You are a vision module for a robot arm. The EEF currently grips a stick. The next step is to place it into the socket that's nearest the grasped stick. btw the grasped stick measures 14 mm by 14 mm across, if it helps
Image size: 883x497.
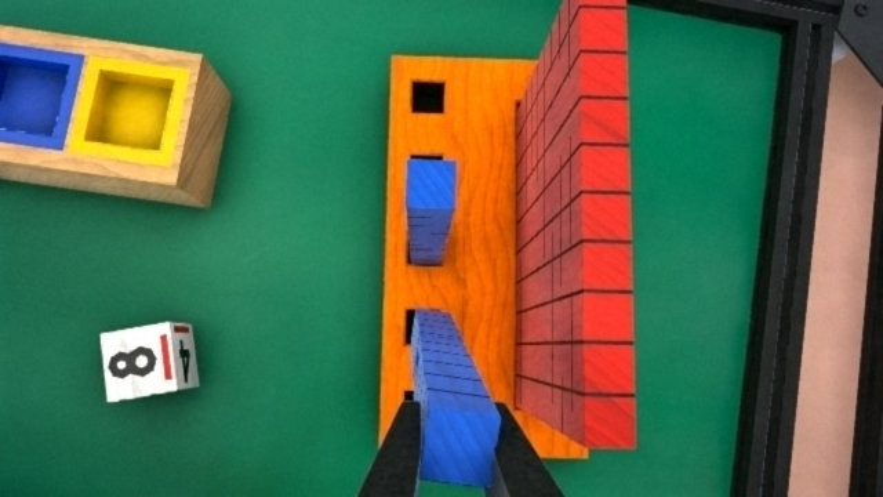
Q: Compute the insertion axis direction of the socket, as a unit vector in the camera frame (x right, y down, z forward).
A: [-0.03, 0.15, 0.99]

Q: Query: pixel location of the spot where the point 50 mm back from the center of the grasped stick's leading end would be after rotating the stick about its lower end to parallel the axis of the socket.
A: (433, 323)

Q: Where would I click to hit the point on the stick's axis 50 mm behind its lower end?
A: (436, 352)

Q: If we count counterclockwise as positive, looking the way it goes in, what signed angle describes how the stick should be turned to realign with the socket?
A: 7°

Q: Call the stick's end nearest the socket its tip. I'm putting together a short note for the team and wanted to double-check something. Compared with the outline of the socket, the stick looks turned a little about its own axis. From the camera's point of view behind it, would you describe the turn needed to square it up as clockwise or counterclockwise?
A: Counterclockwise

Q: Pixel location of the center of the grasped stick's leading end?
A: (430, 327)

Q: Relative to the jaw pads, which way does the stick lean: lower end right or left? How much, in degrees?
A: 0 deg

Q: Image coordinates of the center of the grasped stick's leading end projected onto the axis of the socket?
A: (423, 324)

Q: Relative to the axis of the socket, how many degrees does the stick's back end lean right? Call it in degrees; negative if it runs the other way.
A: +1

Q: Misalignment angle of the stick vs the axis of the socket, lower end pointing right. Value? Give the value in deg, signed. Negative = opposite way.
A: -1

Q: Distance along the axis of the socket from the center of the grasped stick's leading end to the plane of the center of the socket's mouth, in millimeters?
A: Can't tell exactly from nearly end-on: roughly 27 to 58 mm. A side view would settle it.

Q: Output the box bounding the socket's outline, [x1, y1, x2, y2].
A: [404, 308, 441, 345]

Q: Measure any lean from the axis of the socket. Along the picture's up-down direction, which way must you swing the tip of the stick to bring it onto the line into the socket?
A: Downward

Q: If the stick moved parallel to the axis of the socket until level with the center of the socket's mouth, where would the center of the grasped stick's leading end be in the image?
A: (429, 329)

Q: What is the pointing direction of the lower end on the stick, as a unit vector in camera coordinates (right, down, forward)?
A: [-0.06, -0.04, 1.00]

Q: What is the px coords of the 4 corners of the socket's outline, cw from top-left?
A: (405, 308), (441, 308), (440, 345), (404, 344)

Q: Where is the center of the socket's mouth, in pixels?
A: (423, 326)

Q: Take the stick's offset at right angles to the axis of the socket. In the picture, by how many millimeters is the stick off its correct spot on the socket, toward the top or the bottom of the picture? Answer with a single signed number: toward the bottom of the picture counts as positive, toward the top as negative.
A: +1.3 mm

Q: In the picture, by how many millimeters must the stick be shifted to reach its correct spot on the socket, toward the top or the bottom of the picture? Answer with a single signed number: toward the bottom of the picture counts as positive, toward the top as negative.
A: -1.3 mm

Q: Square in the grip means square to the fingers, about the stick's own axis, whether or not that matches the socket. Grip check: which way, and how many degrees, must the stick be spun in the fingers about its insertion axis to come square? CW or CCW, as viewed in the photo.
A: CCW 7°

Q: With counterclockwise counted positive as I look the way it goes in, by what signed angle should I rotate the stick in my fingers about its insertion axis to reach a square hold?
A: 7°

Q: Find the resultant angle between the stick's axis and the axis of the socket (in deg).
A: 11 deg
